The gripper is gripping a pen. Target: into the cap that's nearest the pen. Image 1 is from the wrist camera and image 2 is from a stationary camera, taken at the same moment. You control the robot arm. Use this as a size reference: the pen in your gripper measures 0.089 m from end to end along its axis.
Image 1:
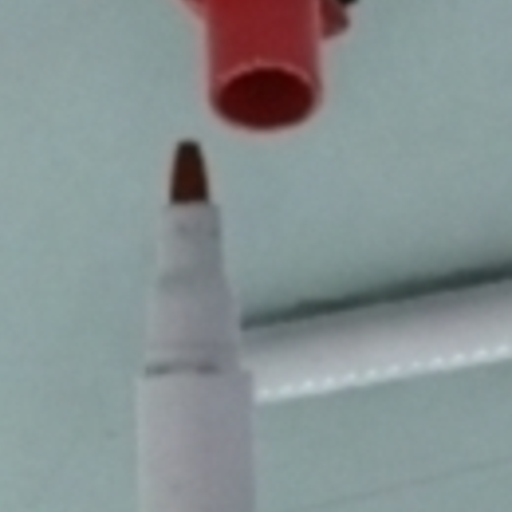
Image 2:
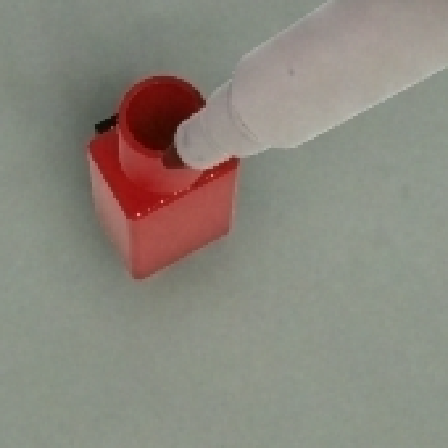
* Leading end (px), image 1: (188, 140)
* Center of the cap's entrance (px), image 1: (265, 97)
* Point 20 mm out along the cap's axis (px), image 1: (277, 308)
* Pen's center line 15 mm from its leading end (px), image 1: (194, 332)
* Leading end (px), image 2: (168, 161)
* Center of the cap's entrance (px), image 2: (163, 116)
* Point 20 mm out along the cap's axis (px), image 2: (163, 30)
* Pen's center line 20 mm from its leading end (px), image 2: (286, 91)
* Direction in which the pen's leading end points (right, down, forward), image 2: [-0.53, 0.33, 0.78]
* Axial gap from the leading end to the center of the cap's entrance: 3.6 mm
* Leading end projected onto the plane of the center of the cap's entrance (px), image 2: (168, 174)
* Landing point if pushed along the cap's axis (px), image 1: (187, 104)
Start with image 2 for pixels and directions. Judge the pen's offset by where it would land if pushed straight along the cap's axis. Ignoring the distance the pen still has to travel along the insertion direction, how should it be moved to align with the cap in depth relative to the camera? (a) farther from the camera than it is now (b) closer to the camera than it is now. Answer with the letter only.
a
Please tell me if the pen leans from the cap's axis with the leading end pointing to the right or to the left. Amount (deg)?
Left, 30°
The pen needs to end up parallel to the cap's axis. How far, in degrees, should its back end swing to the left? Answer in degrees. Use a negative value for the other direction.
30
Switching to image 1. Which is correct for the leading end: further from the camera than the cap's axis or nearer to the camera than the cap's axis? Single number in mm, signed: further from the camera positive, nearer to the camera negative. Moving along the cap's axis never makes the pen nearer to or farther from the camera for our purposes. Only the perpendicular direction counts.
0.4
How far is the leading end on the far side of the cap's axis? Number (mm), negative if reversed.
0.4
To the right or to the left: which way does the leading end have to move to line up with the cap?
Right
